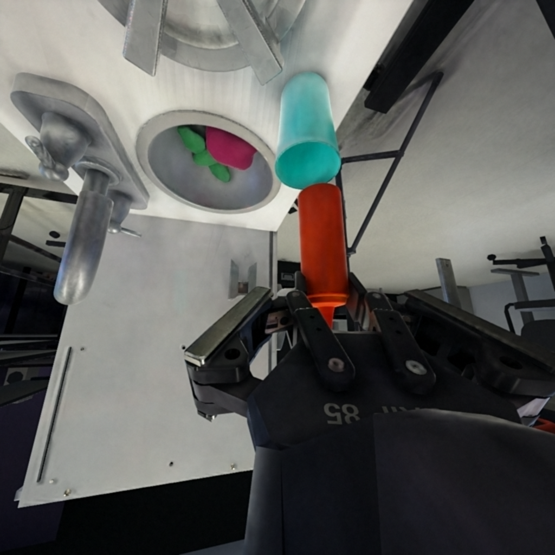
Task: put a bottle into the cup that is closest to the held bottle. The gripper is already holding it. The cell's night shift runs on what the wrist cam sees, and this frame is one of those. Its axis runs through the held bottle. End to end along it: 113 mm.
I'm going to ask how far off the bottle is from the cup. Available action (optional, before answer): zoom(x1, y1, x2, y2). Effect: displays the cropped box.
zoom(210, 120, 490, 400)
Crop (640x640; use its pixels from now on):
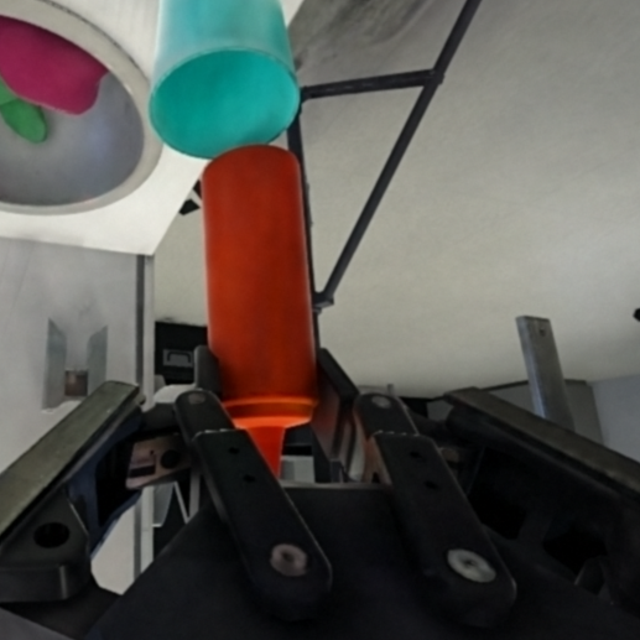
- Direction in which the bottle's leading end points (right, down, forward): [-0.01, -0.97, 0.23]
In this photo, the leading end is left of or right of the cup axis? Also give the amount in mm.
8.2 mm right
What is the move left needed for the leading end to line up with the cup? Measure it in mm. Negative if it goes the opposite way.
8.2
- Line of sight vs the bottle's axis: 56°
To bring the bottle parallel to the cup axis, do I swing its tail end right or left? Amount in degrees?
1° left
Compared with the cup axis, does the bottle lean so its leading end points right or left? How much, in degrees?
1° left
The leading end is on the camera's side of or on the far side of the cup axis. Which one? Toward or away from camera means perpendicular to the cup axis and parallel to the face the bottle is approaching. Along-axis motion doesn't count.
Far side
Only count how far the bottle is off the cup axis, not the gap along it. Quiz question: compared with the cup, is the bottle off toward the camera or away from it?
Away from it
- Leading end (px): [249, 173]
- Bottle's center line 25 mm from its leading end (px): [252, 235]
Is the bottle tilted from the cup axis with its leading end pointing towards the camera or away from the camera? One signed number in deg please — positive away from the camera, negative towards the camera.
-1
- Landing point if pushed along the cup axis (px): [248, 159]
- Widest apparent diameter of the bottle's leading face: 99 px
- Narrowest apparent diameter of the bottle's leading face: 57 px
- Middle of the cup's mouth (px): [222, 112]
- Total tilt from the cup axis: 1°
